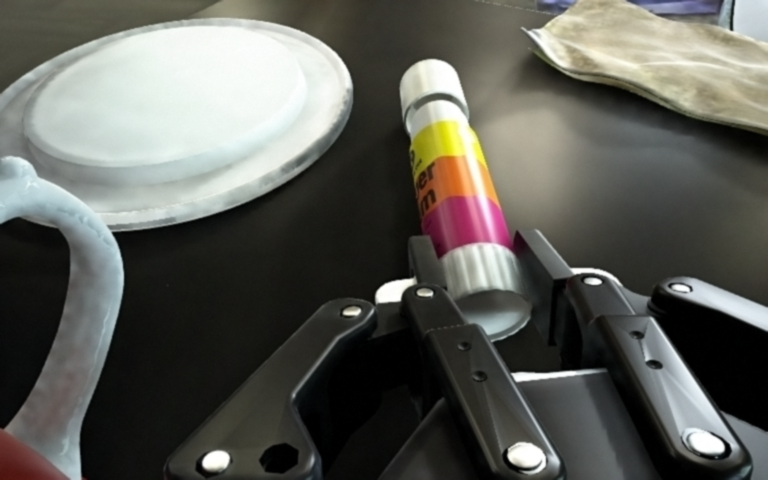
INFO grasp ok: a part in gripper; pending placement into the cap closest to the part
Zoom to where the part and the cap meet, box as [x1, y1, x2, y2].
[330, 30, 620, 320]
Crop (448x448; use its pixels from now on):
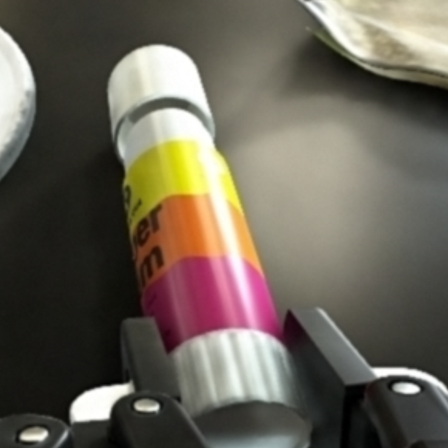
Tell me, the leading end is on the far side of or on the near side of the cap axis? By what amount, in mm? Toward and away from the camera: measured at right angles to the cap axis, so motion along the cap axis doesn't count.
near side, 2.1 mm
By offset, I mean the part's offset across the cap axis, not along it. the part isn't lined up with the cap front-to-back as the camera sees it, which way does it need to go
back, away from the camera
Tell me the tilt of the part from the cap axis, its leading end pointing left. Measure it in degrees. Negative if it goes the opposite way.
1.2
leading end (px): (165, 143)
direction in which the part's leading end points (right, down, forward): [-0.07, -0.72, 0.69]
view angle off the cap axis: 34.6°
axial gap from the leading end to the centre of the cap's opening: 5.7 mm
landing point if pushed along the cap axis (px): (163, 132)
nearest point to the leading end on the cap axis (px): (166, 149)
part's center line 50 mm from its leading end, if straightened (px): (189, 258)
